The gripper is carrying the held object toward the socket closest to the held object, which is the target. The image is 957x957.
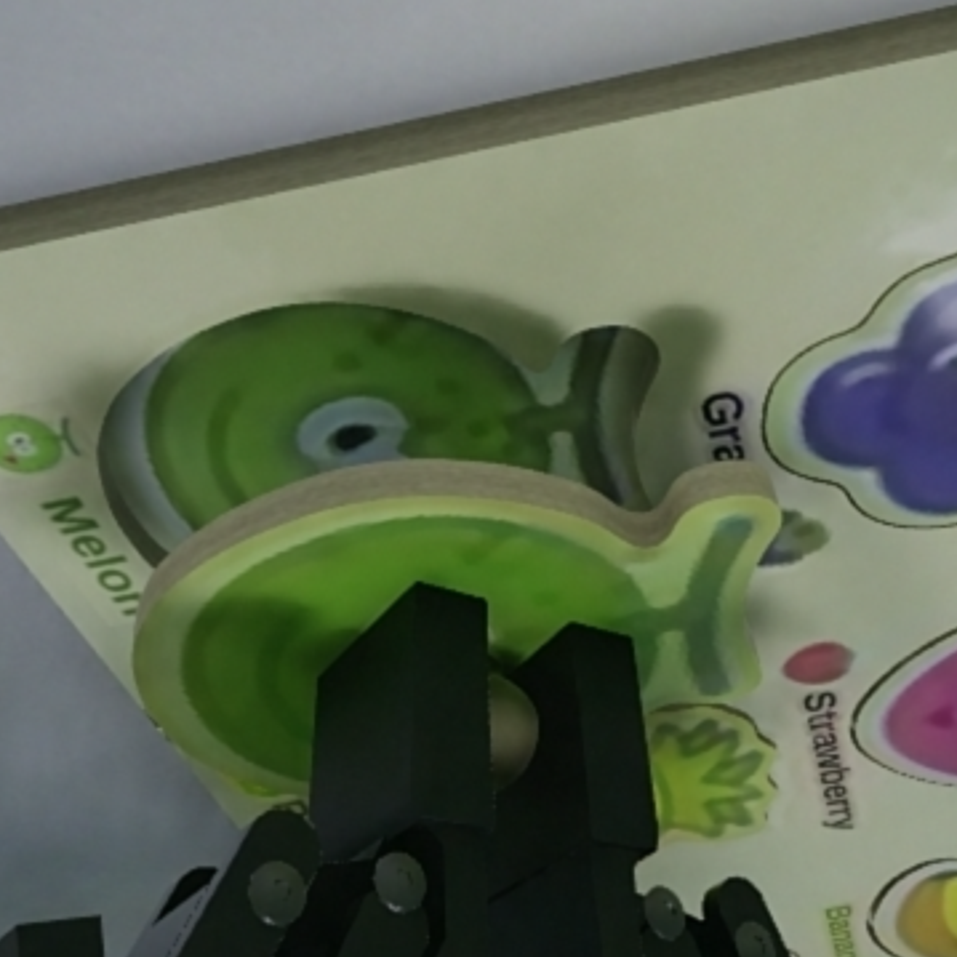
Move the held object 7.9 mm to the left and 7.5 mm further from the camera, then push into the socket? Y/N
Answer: No. Tilt the held object's rear end 4° to the left and 4° nearer to the camera, pivoting on its leading end. Then make that move, and slide it straight in.
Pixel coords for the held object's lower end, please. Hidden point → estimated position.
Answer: [483, 616]
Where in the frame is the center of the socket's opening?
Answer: [405, 477]
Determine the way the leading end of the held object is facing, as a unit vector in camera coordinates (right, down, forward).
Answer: [-0.17, -0.73, 0.66]
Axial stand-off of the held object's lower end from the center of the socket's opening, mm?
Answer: 24.2 mm
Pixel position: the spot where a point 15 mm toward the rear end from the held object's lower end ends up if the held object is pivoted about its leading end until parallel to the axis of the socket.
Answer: [485, 756]
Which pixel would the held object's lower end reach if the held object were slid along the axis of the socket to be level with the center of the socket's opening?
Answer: [479, 430]
